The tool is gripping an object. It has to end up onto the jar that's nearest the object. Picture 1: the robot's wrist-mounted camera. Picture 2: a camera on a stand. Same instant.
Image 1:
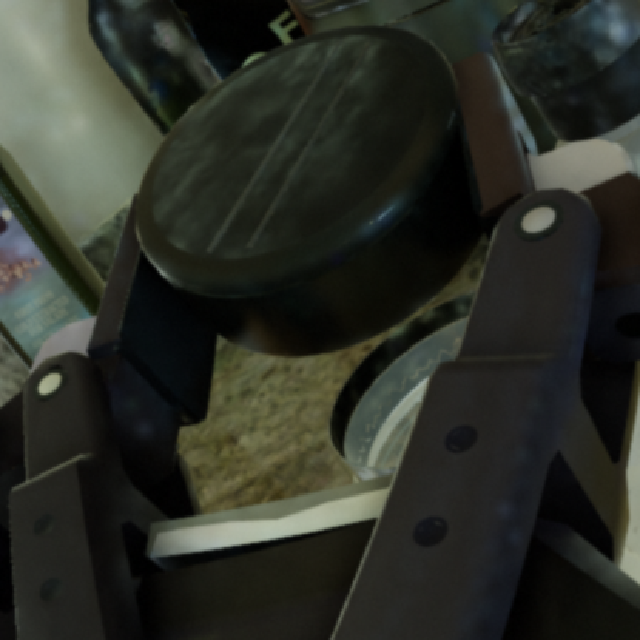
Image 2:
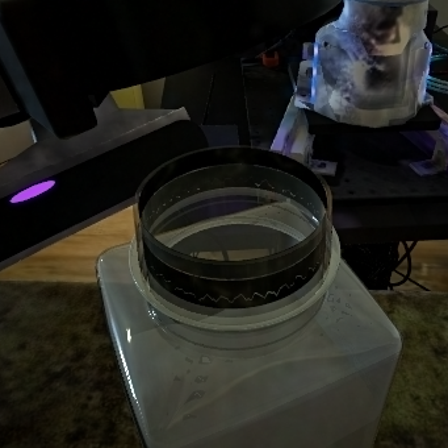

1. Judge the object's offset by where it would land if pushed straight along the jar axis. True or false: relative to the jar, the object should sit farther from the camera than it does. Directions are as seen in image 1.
True
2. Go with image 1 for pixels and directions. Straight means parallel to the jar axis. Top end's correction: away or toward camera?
away
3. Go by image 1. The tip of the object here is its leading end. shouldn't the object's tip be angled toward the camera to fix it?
yes
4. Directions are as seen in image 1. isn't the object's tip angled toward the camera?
no
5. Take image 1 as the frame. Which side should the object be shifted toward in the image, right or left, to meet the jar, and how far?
Left, 2.4 mm
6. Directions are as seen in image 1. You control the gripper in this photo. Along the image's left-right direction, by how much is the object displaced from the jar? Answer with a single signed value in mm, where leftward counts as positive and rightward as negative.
-2.4 mm
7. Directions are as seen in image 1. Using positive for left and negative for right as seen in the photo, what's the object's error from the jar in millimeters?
-2.4 mm
